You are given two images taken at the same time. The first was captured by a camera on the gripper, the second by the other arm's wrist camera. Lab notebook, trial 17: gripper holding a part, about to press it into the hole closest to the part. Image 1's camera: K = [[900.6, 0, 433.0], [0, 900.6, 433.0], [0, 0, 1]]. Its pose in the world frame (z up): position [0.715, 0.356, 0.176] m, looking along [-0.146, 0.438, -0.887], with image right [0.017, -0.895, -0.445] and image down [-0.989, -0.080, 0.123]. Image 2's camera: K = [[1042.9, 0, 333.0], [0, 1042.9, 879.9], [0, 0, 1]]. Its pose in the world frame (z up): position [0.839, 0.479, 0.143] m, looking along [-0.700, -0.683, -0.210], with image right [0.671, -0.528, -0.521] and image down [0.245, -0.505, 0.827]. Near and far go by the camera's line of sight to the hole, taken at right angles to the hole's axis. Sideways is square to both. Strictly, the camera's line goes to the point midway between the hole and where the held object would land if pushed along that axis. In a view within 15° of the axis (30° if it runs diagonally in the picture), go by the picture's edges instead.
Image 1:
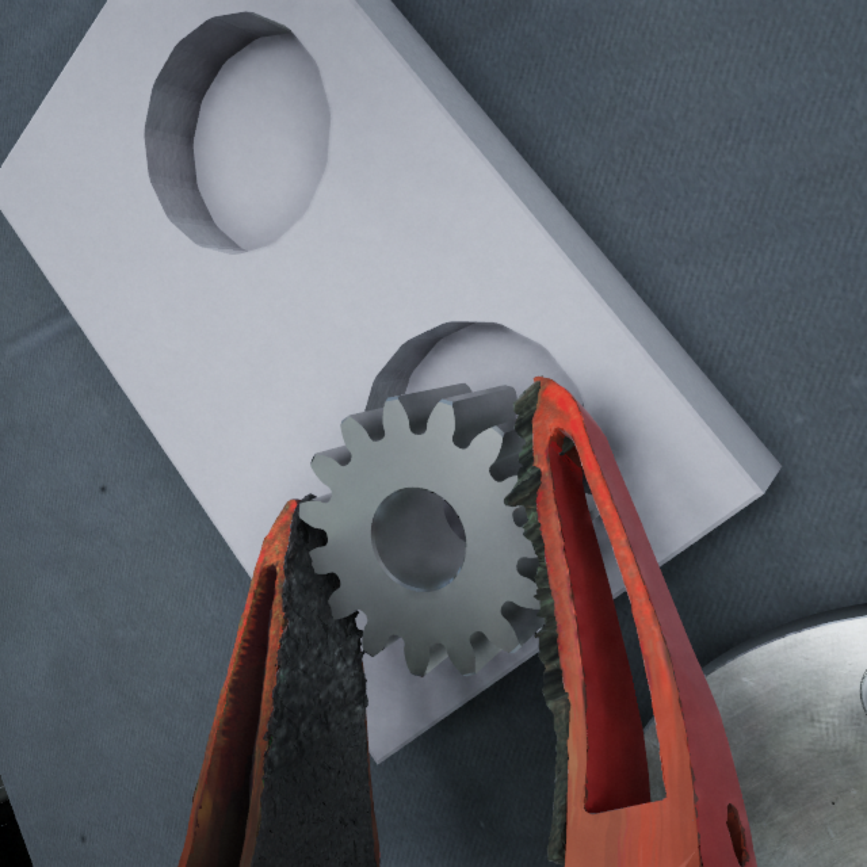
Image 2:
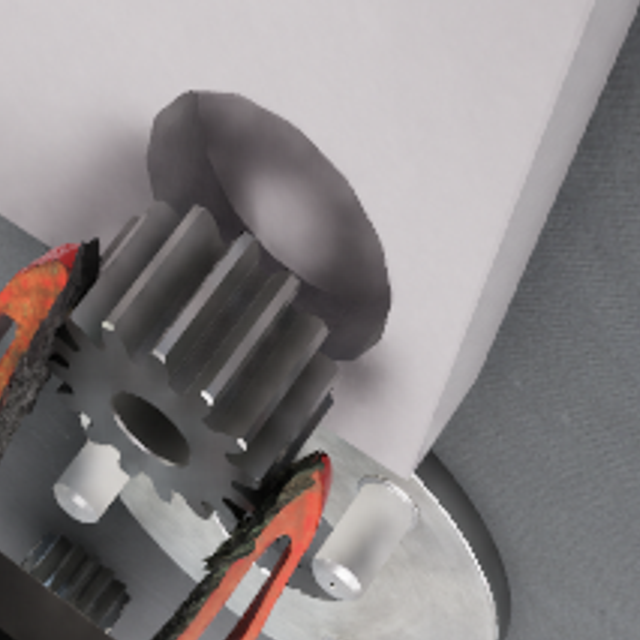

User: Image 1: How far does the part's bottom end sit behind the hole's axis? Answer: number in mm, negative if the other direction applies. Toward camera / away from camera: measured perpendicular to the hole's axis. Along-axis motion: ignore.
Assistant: -2.1

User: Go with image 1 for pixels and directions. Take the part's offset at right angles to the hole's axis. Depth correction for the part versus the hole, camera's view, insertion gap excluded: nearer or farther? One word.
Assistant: farther

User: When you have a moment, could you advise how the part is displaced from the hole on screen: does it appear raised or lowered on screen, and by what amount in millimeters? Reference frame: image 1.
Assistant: Lowered, 10.2 mm

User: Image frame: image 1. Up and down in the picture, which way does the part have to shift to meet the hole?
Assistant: Up

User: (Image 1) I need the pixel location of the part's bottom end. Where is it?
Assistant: [483, 505]

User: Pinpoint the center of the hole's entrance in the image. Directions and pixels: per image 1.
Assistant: [470, 448]

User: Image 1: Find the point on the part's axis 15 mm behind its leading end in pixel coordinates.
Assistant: [446, 524]

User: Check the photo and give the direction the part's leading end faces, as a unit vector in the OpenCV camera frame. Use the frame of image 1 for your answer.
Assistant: [0.44, -0.13, 0.89]

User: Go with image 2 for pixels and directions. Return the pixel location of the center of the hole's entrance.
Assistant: [268, 241]

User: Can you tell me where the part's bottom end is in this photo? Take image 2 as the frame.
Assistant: [233, 319]

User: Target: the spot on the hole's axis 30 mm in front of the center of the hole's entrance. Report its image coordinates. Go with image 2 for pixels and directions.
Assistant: [164, 376]

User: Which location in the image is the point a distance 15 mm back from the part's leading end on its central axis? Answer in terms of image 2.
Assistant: [184, 385]

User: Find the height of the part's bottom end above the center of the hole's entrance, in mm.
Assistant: 8.2

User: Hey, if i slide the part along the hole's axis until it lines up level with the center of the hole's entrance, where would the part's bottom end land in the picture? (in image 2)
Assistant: [259, 285]

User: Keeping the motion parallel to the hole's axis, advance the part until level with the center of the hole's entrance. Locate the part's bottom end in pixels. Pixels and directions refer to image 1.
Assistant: [501, 496]
